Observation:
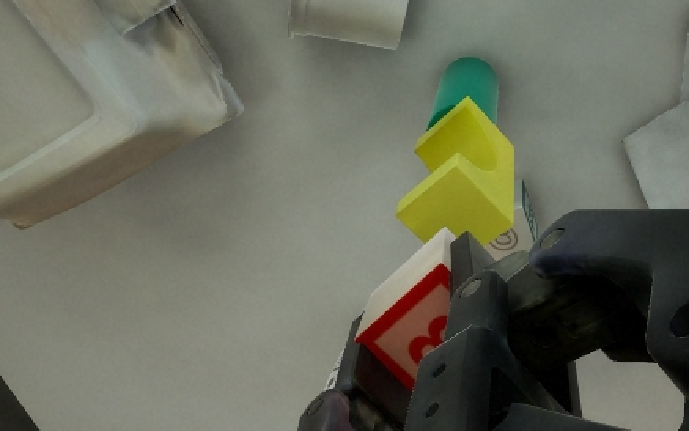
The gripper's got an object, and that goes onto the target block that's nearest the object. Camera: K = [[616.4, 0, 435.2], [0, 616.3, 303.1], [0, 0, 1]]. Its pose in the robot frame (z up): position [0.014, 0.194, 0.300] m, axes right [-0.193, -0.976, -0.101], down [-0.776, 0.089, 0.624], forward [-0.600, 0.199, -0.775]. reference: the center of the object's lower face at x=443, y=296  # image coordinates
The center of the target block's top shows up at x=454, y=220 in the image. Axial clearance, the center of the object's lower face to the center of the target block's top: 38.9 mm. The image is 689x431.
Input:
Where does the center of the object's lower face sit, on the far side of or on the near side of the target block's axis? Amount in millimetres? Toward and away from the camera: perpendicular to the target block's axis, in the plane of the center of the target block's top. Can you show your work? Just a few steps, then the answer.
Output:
Leading end at x=443, y=296, target block at x=454, y=220
Gap along the axis ≈ 38.9 mm
Pushed straight on, it lands at x=454, y=225
Its miss has a component of 5.0 px to the far side
Scale that way ≈ 2.56 px/mm
Offset = 5.0 / 2.56 = 2.0 mm
Answer: 2.0 mm to the far side
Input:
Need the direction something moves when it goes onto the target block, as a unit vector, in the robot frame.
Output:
[0.00, 0.00, -1.00]
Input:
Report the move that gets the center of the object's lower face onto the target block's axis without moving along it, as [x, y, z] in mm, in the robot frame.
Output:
[1.9, -0.3, 0.0]
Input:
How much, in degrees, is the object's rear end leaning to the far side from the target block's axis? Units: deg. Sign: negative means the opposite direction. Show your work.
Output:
If it were straight, the object would be seen about 38° from end-on
It's seen about 23° from end-on
Its rear end leans 38 - 23 = 15° to the near side, so its leading end points to the far side
Answer: -15
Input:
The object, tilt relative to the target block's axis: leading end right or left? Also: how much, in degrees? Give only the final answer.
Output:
1° left
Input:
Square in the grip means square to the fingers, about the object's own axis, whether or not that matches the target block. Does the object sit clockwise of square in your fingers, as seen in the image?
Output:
No
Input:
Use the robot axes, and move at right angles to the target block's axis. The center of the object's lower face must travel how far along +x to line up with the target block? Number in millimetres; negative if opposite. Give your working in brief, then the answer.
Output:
Move right ≈ -0.3 mm, along [-0.30, -0.95, 0.00]
Move to the far side ≈ -2.0 mm, along [-0.95, 0.30, 0.00]
x: -0.3 × -0.3 + -2.0 × -0.95 = 2.0 mm
Answer: +2.0
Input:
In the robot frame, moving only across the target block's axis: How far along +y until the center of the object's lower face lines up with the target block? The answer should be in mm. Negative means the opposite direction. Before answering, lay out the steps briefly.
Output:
Move right ≈ -0.3 mm, along [-0.30, -0.95, 0.00]
Move to the far side ≈ -2.0 mm, along [-0.95, 0.30, 0.00]
y: -0.3 × -0.95 + -2.0 × 0.3 = -0.3 mm
Answer: -0.3
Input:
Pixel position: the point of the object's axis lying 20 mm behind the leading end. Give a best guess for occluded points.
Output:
x=440, y=326
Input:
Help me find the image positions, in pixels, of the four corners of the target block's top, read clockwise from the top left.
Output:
x=393, y=216, x=456, y=164, x=515, y=224, x=451, y=269
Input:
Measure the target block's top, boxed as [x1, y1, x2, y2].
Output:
[393, 164, 515, 269]
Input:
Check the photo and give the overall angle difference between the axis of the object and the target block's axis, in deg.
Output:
16
